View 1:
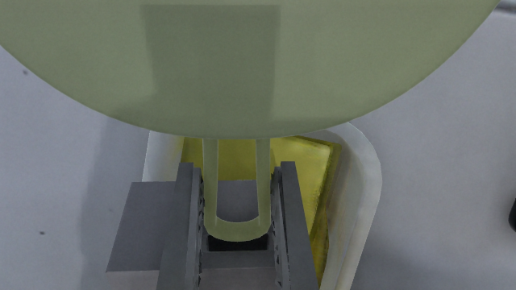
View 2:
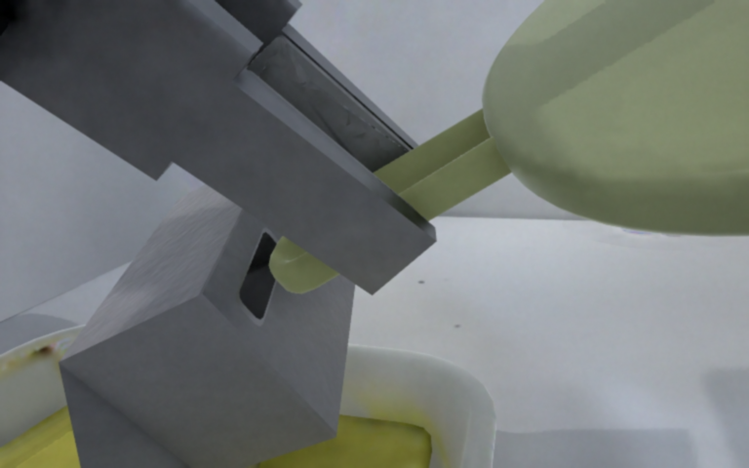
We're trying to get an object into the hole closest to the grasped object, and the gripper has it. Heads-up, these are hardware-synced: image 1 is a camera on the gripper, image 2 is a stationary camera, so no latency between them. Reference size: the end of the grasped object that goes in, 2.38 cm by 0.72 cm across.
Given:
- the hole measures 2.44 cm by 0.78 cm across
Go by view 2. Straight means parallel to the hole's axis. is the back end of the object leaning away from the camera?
no

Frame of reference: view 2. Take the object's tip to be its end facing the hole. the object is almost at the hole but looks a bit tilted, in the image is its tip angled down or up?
its tip is angled down.

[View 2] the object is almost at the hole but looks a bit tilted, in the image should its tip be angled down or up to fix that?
its tip should be angled up.
